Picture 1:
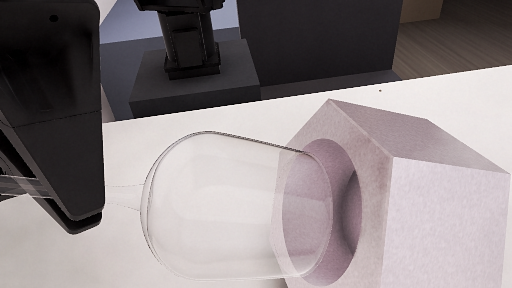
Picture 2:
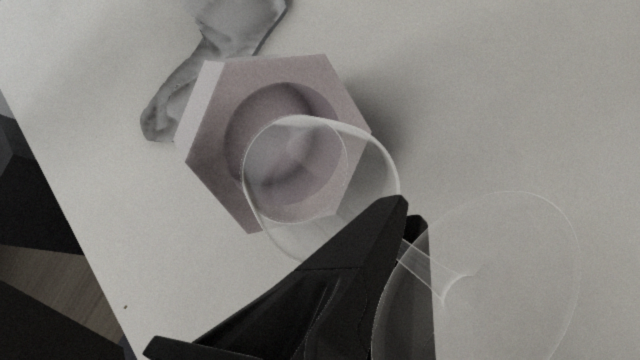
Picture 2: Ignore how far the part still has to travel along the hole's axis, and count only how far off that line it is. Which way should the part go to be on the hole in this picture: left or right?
left

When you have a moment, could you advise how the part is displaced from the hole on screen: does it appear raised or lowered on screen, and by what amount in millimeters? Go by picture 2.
Lowered, 12 mm

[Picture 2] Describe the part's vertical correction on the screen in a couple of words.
Move it up

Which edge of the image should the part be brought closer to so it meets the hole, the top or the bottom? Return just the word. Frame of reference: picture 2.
top
